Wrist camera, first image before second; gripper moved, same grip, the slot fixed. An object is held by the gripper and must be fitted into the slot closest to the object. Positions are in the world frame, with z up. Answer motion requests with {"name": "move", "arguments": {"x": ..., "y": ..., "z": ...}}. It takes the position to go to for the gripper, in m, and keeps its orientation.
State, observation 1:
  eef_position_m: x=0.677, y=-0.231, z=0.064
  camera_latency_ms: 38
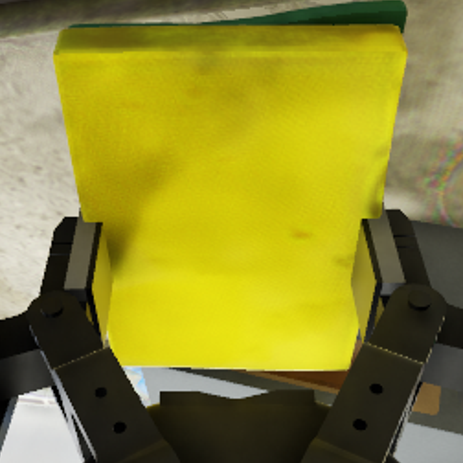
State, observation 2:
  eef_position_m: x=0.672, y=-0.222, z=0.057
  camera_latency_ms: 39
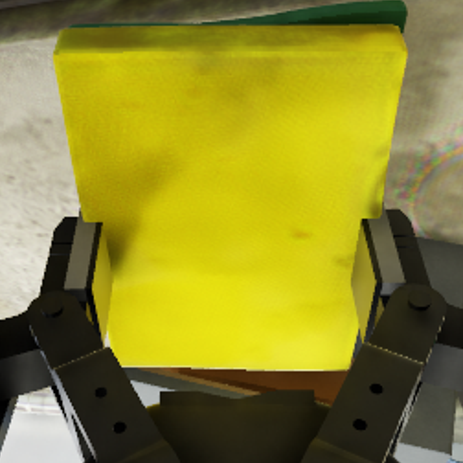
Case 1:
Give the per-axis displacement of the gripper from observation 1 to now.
x=-0.005, y=0.009, z=-0.007
